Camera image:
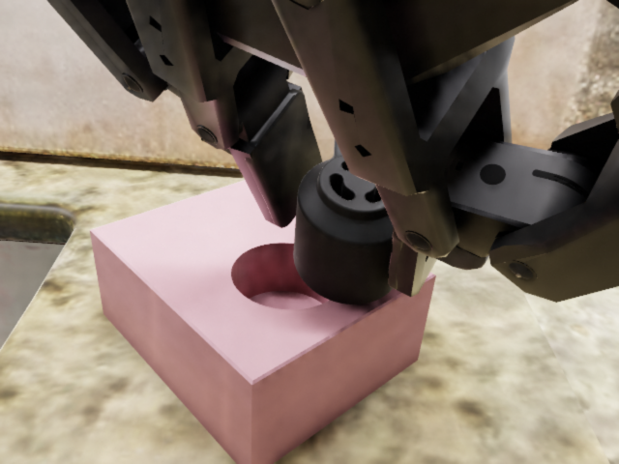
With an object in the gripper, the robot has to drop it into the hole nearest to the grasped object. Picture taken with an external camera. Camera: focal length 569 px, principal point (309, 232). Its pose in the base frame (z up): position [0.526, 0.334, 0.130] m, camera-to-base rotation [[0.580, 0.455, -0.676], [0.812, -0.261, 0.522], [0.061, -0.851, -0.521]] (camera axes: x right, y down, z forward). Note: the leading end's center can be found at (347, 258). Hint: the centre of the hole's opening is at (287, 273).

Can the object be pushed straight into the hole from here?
No. Tilt the object's back end 18° to the far side, pivoting on its leading end. Move the object 16.7 mm left and 2.8 mm to the near side. Then guide it straight in.

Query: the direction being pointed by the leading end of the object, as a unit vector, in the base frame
[-0.26, 0.17, -0.95]

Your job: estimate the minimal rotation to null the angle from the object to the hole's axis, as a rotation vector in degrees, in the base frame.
[-10, -15, 0]

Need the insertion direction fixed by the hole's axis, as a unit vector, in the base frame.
[0.00, 0.00, -1.00]

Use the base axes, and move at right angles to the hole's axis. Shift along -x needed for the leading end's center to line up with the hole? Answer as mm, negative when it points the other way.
+8.3

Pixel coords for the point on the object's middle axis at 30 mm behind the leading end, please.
(361, 184)

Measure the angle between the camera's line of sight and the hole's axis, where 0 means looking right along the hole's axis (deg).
54°

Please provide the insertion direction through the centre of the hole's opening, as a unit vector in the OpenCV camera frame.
[-0.06, 0.85, 0.52]

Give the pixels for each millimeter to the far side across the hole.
2.1

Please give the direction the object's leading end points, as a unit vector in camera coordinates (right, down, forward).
[-0.07, 0.65, 0.76]

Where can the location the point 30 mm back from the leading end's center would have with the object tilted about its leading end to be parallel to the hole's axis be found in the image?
(358, 162)

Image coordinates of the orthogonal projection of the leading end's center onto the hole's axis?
(287, 259)

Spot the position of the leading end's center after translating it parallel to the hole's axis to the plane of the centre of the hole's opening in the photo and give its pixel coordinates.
(345, 272)
